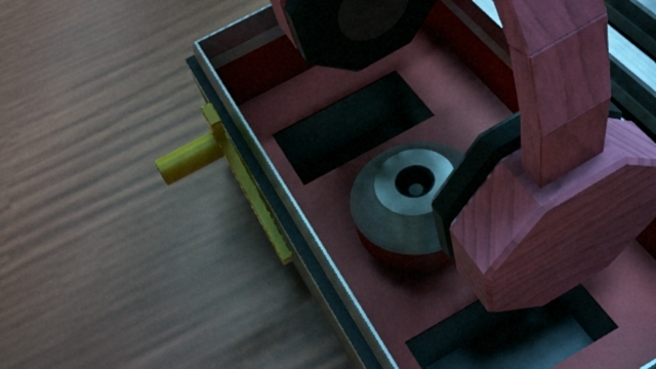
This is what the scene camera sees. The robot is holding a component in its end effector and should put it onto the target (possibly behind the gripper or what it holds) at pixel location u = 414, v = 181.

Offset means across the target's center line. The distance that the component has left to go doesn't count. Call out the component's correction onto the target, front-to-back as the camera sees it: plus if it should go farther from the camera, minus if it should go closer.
-8.6 mm
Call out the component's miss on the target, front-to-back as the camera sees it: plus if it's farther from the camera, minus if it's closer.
+8.6 mm
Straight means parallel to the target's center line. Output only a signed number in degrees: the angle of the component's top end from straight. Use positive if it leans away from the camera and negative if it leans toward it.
-3
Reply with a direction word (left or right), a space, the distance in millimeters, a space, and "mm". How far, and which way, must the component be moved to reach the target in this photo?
left 10.4 mm
